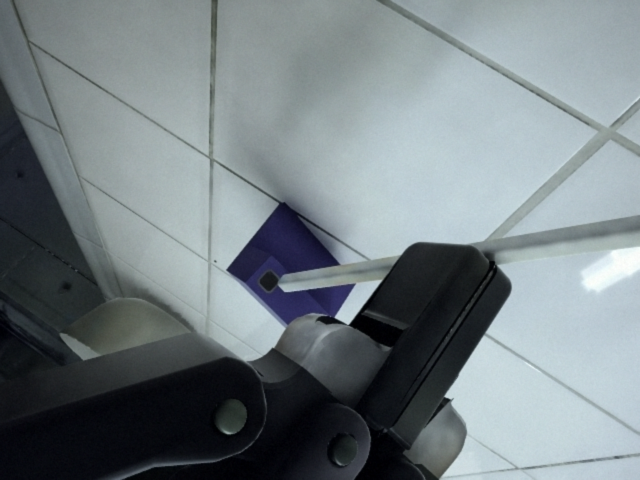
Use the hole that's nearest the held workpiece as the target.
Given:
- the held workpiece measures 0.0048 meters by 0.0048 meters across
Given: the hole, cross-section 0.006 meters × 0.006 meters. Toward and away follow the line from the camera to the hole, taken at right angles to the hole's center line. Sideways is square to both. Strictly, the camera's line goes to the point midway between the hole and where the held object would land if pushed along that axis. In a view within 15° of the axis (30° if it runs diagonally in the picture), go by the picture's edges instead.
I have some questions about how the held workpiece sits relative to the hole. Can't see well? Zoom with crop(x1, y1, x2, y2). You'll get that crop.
crop(250, 220, 350, 320)
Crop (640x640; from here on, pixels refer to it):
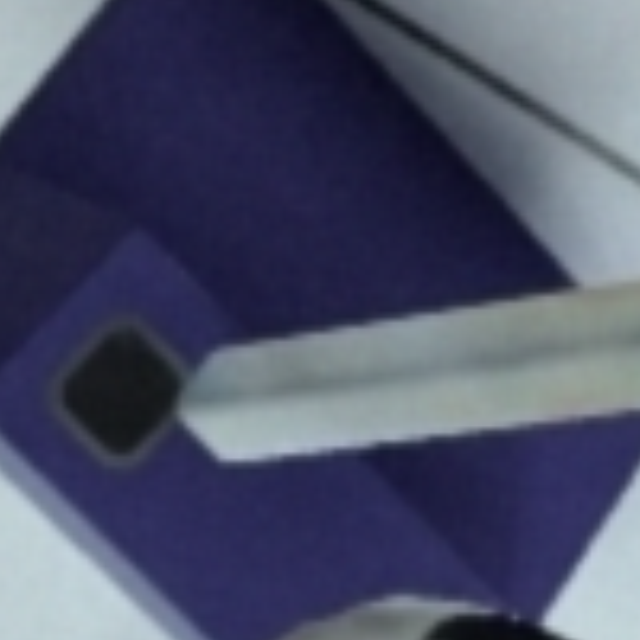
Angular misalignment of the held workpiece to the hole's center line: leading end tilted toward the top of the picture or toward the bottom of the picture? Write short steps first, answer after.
Leading end at (227, 405)
30 mm back along its center line: (542, 358)
If it were straight, that would be at (467, 535)
The difference has a component of 192.3 px toward the top of the picture
At about 22.87 px/mm, that's 192.3 / 22.87 = 8.4 mm
Its back end leans asin(8.4 / 30) = 16° that way, so its leading end points toward the bottom of the picture
=> Down
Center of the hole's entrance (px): (122, 391)
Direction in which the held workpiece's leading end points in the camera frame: [-0.52, 0.14, 0.84]
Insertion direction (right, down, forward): [-0.41, -0.11, 0.91]
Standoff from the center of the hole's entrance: 16.2 mm
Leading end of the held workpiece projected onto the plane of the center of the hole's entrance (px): (126, 350)
